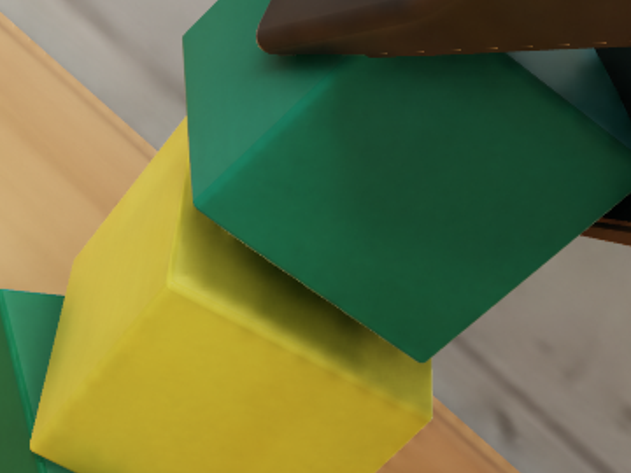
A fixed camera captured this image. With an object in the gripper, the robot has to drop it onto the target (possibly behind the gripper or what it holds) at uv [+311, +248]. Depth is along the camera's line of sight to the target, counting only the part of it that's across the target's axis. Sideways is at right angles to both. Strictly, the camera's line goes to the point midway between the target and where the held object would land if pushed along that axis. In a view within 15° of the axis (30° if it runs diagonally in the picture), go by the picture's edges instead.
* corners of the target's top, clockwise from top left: x=199, y=93, x=434, y=219, x=437, y=421, x=166, y=283
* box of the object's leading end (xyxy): [178, 36, 422, 369]
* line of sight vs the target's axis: 54°
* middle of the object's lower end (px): x=294, y=194
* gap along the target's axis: 0.49 cm
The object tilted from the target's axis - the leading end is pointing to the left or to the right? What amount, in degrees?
left, 6°
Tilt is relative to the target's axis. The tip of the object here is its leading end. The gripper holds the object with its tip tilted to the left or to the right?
The tip is tilted to the left.
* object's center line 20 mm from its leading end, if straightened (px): x=411, y=59
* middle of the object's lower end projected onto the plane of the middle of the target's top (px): x=268, y=224
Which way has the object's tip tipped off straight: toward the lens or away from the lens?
Toward the lens, by 12°.
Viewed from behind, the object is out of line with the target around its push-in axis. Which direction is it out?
Counterclockwise
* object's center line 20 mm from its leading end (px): x=439, y=61
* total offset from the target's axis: 0.51 cm
